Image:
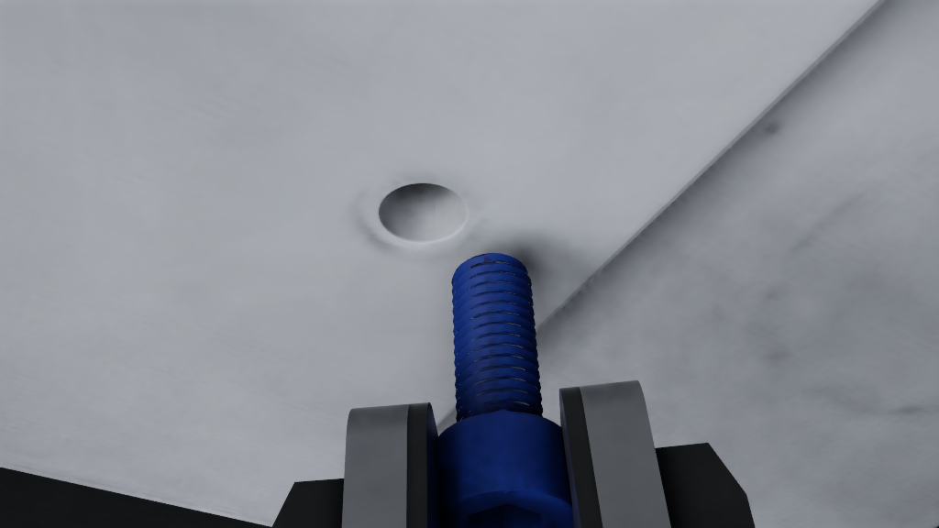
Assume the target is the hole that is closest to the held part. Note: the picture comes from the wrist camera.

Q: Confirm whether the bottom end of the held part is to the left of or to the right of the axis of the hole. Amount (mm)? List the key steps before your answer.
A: Leading end at (491,278), hole at (423,214)
Gap along the axis ≈ 5.4 mm
Pushed straight in, it lands at (489,239)
Its miss has a component of 65.8 px right
Scale that way ≈ 9.48 px/mm
Offset = 65.8 / 9.48 = 6.9 mm
=> right, 6.9 mm
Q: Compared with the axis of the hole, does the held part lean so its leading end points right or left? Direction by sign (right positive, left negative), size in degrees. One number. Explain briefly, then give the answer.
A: Leading end at (491,278)
20 mm back along its center line: (501,446)
If it were straight, that would be at (498,448)
The difference has a component of 2.8 px right
At about 10.87 px/mm, that's 2.8 / 10.87 = 0.3 mm
Its back end leans asin(0.3 / 20) = 1° that way, so its leading end points left
=> -1
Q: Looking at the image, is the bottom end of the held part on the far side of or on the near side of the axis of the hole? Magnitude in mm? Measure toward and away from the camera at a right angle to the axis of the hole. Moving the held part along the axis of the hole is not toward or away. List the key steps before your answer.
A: Leading end at (491,278), hole at (423,214)
Gap along the axis ≈ 5.4 mm
Pushed straight in, it lands at (489,239)
Its miss has a component of 26.1 px to the far side
Scale that way ≈ 6.27 px/mm
Offset = 26.1 / 6.27 = 4.2 mm
=> far side, 4.2 mm
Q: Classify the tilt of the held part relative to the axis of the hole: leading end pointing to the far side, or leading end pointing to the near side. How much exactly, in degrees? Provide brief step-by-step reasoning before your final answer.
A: If it were straight, the held part would be seen about 51° from end-on
It's seen about 51° from end-on
Its back end leans 51 - 51 = 0°
=> 0°
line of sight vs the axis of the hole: 48°
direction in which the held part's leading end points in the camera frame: [-0.03, -0.76, 0.65]
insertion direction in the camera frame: [-0.02, -0.77, 0.64]
